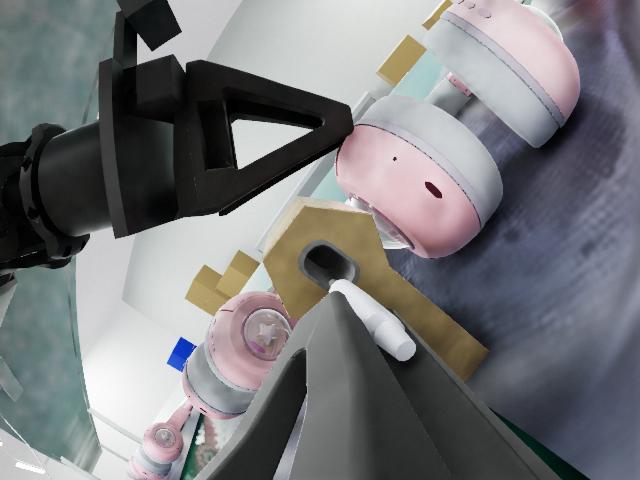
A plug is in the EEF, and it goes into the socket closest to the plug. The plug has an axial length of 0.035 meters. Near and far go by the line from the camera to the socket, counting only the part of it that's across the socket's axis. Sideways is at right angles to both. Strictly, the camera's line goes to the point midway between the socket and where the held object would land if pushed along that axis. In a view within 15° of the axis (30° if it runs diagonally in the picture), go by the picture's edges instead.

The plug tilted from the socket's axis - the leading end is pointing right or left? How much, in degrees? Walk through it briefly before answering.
Leading end at [341, 288]
30 mm back along its center line: [393, 339]
If it were straight, that would be at [373, 348]
The difference has a component of 22.7 px right
At about 5.64 px/mm, that's 22.7 / 5.64 = 4.0 mm
Its rear end leans asin(4.0 / 30) = 8° that way, so its leading end points left
Answer: left, 8°
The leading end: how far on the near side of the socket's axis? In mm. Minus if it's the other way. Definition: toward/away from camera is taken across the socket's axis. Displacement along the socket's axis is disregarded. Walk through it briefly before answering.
Leading end at [341, 288], socket at [329, 268]
Gap along the axis ≈ 2.9 mm
Pushed straight in, it lands at [339, 285]
Its miss has a component of 19.1 px to the far side
Scale that way ≈ 3.38 px/mm
Offset = 19.1 / 3.38 = 5.7 mm
Answer: -5.7
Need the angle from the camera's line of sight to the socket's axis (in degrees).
19°
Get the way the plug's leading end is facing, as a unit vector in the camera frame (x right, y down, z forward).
[-0.25, -0.15, 0.96]
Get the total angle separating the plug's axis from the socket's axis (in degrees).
8°
